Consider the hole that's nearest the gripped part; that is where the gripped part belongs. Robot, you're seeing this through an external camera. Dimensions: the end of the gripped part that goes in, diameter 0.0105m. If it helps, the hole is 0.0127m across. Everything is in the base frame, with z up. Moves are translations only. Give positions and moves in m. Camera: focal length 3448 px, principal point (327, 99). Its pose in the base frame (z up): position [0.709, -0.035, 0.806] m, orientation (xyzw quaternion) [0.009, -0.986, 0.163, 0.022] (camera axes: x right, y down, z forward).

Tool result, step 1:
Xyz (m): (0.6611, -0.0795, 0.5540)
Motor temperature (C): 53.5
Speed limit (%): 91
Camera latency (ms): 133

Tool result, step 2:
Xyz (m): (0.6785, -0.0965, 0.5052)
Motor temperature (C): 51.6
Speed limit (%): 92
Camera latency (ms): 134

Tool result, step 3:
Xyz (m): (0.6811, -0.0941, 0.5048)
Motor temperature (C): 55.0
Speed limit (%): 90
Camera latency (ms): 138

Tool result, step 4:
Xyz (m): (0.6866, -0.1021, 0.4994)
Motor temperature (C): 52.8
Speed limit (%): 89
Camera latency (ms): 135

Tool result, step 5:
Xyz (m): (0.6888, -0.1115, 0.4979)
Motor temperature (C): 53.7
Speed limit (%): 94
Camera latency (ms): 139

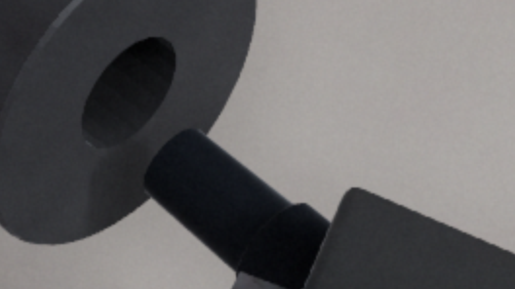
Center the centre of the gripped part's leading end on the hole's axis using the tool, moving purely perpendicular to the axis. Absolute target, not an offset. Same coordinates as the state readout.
(0.6875, -0.1136, 0.4992)
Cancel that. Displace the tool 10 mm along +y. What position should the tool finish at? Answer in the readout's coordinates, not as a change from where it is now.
(0.6888, -0.1015, 0.4979)
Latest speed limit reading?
94%
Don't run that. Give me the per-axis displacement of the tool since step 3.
(0.0077, -0.0174, -0.0069)
